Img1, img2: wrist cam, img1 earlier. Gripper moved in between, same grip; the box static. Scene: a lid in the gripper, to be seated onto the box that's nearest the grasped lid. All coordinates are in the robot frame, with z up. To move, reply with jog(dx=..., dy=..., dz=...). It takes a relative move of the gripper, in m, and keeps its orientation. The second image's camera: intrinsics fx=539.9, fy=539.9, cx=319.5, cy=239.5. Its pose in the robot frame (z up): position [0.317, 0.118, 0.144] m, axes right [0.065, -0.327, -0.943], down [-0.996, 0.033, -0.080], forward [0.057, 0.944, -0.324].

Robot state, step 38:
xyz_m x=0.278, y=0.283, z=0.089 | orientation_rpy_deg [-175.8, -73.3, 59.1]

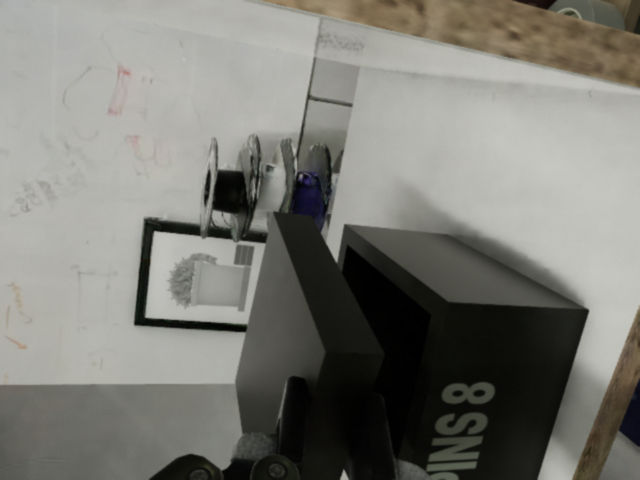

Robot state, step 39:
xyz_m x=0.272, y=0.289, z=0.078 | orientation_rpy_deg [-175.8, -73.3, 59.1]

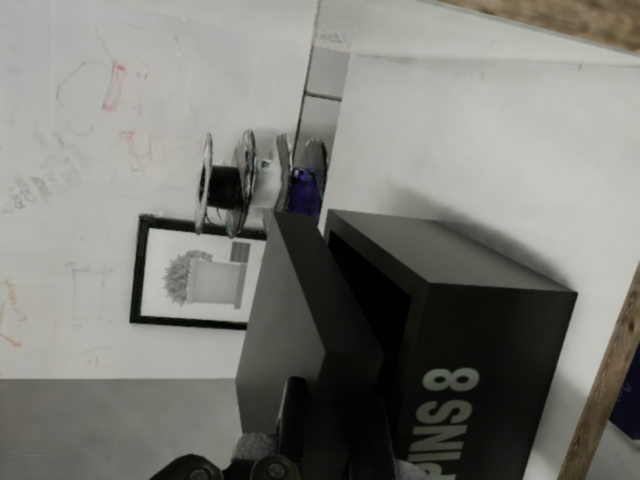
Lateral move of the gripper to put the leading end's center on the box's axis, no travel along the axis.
jog(dx=0.009, dy=-0.012, dz=0.000)
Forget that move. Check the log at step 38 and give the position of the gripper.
x=0.278, y=0.283, z=0.089
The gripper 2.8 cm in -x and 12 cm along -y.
jog(dx=-0.028, dy=-0.120, dz=0.000)
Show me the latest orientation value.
[-175.8, -73.3, 59.1]
